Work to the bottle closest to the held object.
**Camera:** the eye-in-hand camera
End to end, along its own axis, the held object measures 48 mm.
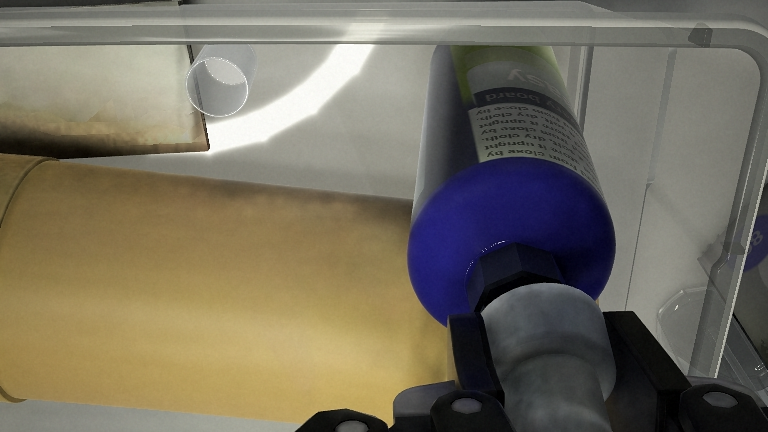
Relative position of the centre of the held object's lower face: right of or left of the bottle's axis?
Right
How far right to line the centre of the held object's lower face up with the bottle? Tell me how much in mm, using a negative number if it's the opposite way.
-2
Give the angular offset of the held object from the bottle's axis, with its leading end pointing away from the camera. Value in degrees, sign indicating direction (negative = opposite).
-5.9
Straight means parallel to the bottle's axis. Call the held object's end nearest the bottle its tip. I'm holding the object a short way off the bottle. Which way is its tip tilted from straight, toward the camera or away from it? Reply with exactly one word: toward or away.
toward
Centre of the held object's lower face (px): [537, 332]
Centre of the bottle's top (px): [522, 313]
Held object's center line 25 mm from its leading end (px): [561, 424]
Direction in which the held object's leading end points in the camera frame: [-0.02, -0.57, 0.82]
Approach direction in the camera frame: [0.00, -0.49, 0.87]
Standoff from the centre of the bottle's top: 7 mm
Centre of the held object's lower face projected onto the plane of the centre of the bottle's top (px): [532, 311]
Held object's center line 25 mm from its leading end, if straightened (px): [560, 414]
